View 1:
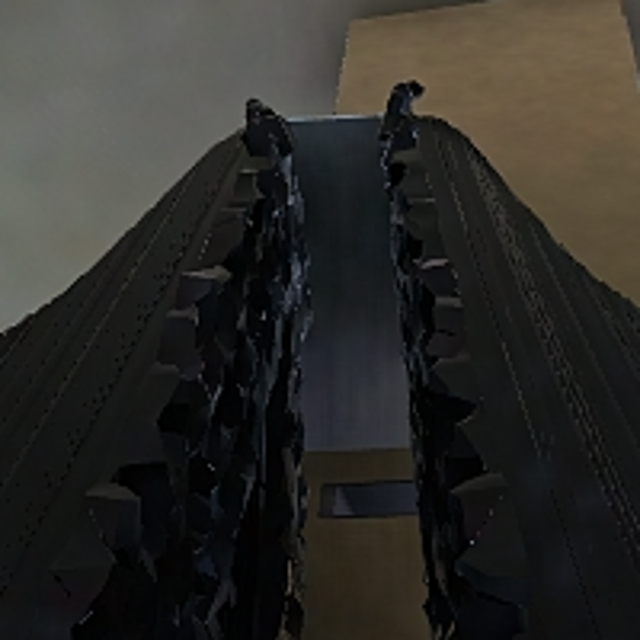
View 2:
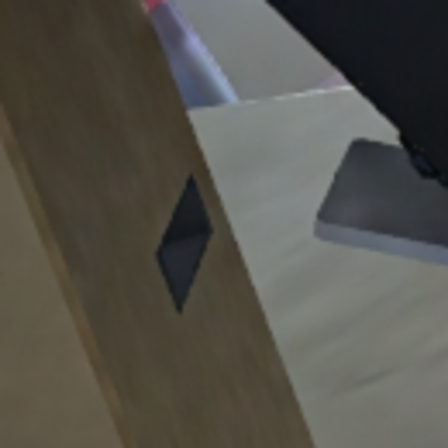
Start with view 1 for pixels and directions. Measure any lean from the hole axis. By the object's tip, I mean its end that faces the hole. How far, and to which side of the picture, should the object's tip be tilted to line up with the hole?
15° to the right
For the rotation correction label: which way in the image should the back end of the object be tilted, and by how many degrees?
Left, 15°
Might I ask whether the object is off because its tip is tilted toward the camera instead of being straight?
Yes
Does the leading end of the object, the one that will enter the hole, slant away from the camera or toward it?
toward
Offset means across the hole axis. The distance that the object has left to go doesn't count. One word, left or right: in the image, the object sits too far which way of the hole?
left
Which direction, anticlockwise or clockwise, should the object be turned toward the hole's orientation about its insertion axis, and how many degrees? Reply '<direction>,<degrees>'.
clockwise,9
